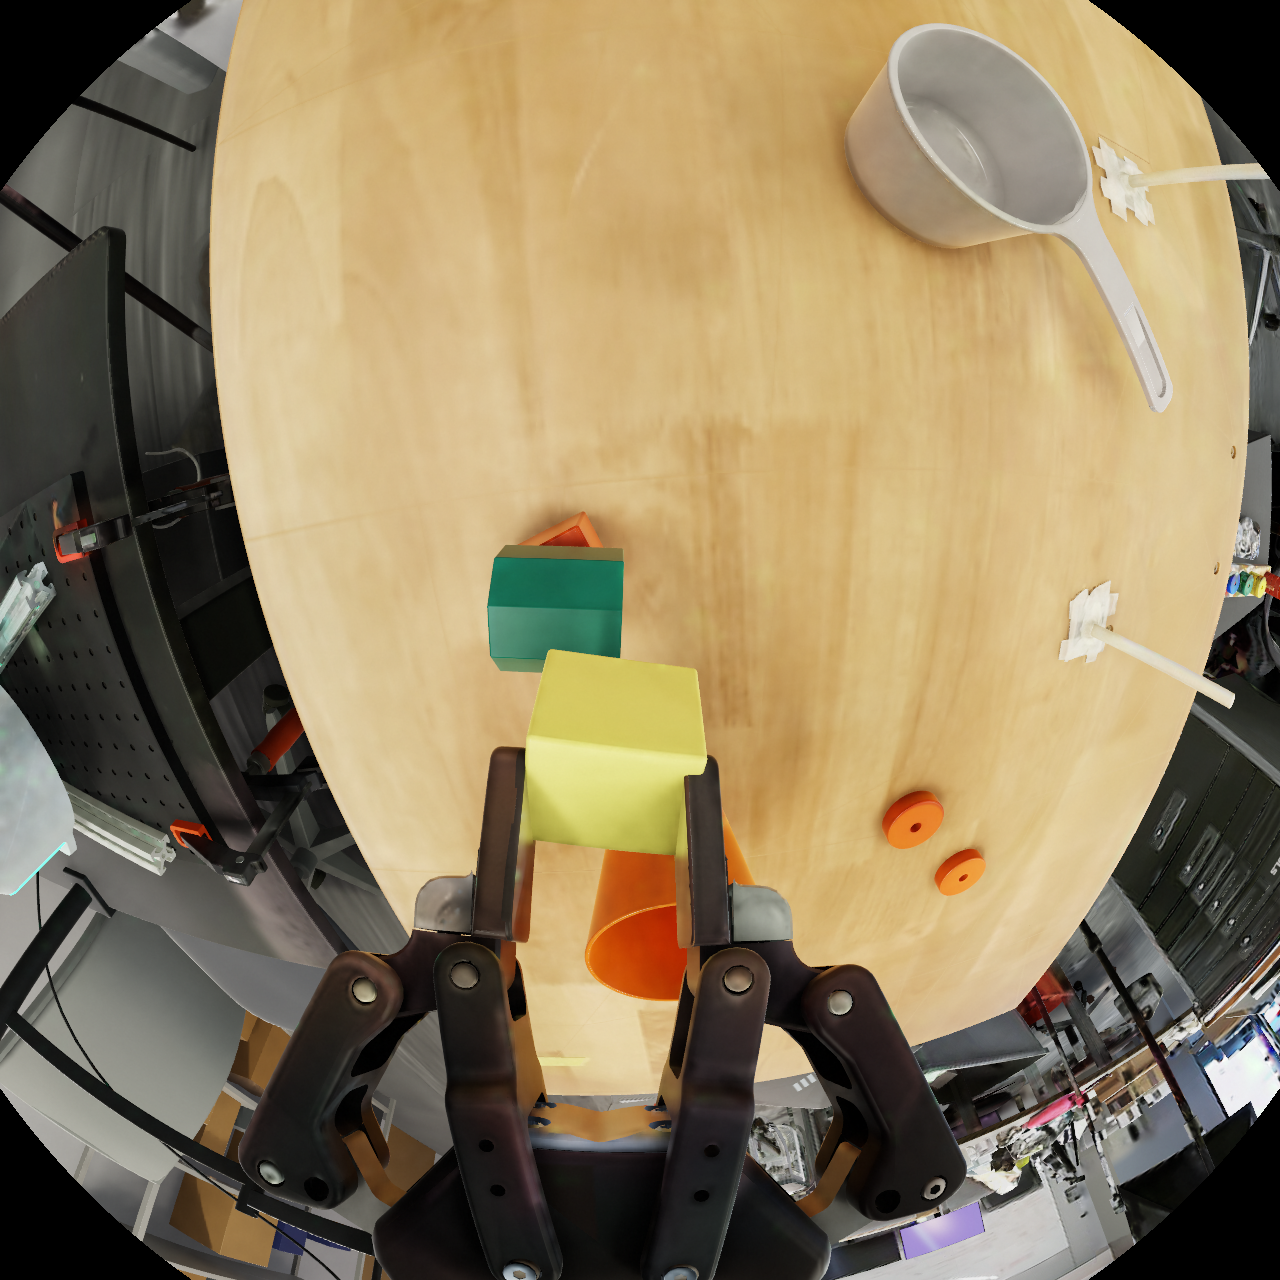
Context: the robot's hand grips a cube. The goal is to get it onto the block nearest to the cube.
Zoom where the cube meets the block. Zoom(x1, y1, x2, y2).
zoom(390, 410, 880, 900)
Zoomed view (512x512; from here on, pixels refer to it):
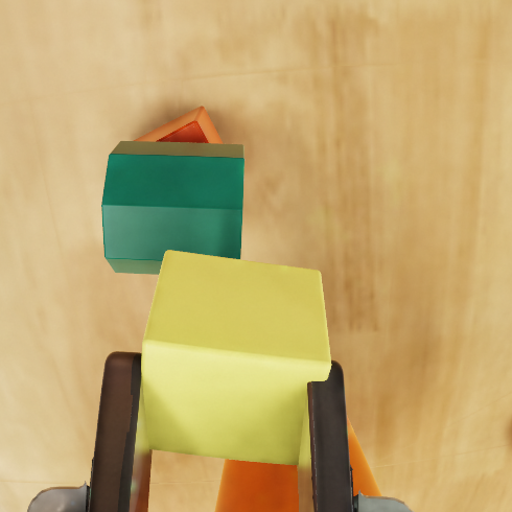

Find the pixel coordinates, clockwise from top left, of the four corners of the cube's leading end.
(165, 247), (321, 268), (295, 374), (156, 357)

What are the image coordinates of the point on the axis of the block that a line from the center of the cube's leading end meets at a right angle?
(157, 285)

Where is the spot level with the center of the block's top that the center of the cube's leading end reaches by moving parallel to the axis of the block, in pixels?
(235, 261)

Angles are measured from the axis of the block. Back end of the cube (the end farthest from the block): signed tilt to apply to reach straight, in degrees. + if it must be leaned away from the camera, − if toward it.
-2°

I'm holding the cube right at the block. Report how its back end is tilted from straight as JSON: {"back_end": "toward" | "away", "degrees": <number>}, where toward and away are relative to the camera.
{"back_end": "away", "degrees": 2}

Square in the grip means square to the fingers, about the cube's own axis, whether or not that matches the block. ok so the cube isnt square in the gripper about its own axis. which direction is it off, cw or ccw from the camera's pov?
cw

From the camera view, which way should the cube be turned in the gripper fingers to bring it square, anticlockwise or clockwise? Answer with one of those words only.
anticlockwise

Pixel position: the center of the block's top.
(171, 235)

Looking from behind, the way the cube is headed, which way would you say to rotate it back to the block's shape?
Counterclockwise.

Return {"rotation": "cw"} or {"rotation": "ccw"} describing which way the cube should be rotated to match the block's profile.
{"rotation": "ccw"}

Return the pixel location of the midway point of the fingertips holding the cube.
(225, 370)

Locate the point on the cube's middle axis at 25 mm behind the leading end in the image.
(231, 387)

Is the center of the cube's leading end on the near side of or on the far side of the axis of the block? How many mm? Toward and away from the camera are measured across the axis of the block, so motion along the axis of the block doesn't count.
far side, 4.9 mm

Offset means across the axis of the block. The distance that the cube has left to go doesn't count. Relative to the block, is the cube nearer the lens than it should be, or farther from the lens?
Farther

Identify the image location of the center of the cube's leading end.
(234, 315)

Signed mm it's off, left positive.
-18.2 mm

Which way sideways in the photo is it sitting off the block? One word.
right

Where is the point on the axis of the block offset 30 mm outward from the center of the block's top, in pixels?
(156, 289)

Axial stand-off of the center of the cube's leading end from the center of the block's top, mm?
28.3 mm

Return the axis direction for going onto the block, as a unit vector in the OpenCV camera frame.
[-0.03, -0.40, 0.91]

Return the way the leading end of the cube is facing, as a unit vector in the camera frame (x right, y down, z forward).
[-0.02, -0.43, 0.90]
